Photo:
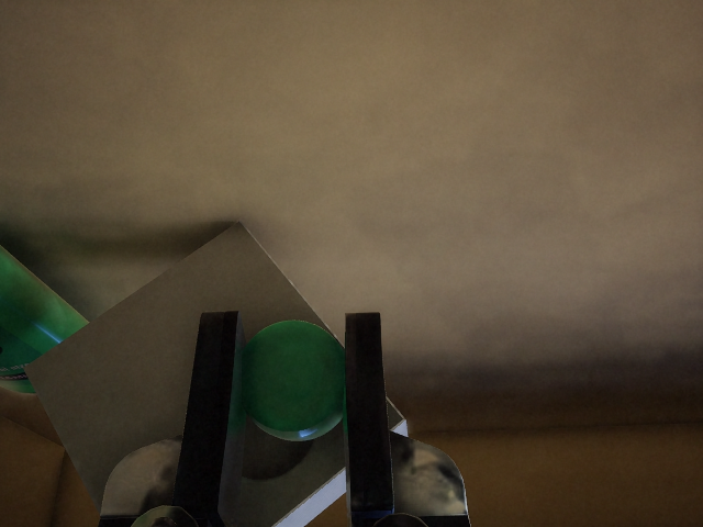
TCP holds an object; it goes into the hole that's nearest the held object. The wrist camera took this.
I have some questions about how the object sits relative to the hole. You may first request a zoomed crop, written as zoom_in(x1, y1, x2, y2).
zoom_in(160, 197, 490, 527)
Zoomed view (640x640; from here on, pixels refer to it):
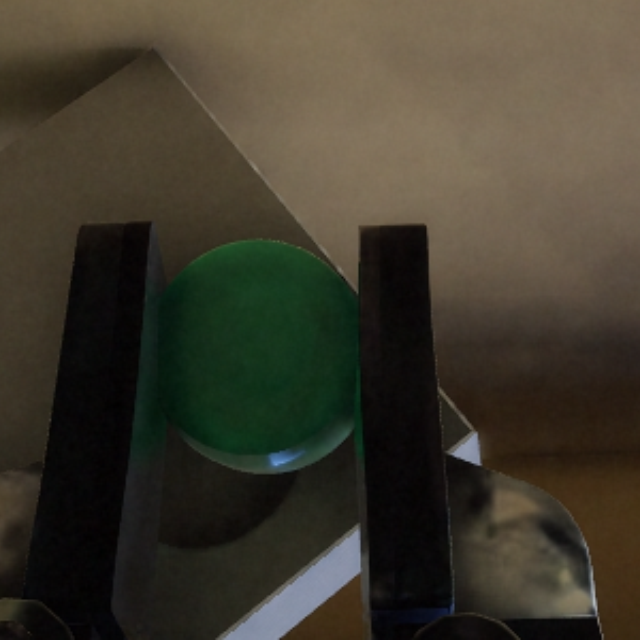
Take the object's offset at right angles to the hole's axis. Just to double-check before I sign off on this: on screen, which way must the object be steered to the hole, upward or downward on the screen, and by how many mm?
Downward, 5.3 mm
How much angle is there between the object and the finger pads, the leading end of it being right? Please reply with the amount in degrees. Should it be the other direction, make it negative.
3
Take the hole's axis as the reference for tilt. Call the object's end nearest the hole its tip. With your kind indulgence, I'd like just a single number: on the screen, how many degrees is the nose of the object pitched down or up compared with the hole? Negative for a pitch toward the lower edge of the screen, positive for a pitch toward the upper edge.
+7°
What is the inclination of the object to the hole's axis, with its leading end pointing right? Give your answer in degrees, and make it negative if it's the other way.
-5
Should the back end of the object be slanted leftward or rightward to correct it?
It should be slanted leftward.
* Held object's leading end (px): [268, 367]
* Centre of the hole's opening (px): [202, 442]
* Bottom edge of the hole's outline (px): [195, 549]
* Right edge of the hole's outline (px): [304, 440]
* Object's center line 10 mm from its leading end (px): [258, 350]
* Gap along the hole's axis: 11.6 mm
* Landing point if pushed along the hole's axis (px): [285, 396]
